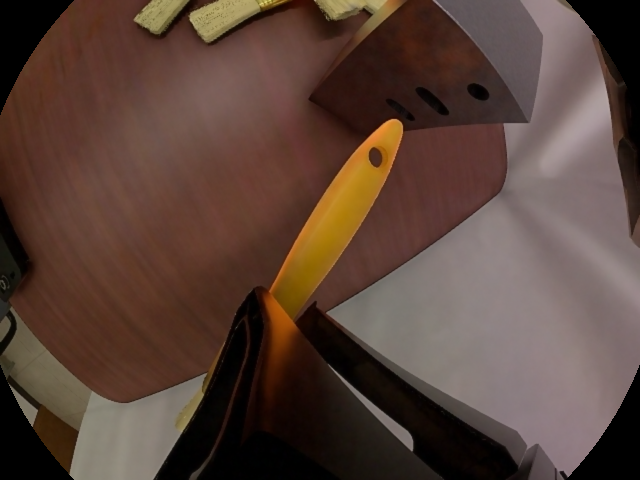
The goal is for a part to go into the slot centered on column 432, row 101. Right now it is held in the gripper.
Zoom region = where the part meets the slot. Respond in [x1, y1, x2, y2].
[250, 0, 490, 240]
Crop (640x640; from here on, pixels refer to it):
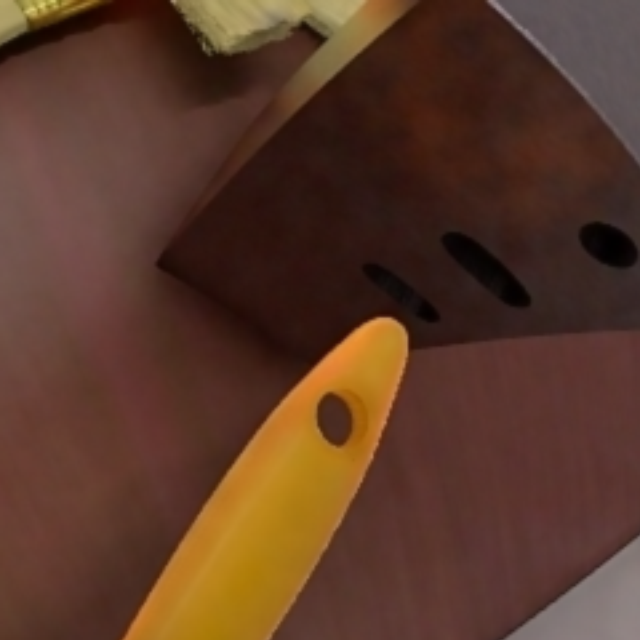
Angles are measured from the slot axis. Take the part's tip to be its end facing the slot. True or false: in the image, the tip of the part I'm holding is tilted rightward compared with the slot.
True
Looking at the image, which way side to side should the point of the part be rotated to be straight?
Left
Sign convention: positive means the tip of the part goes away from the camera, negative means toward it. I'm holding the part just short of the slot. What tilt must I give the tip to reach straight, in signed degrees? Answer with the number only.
-6.5
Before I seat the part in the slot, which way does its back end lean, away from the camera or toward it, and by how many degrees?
Toward the camera, by 6.5 degrees.
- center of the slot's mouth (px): (487, 270)
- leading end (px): (395, 324)
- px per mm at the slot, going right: 7.0
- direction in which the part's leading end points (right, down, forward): [0.53, -0.84, -0.05]
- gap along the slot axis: 16 mm
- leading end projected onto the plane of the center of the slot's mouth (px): (439, 241)
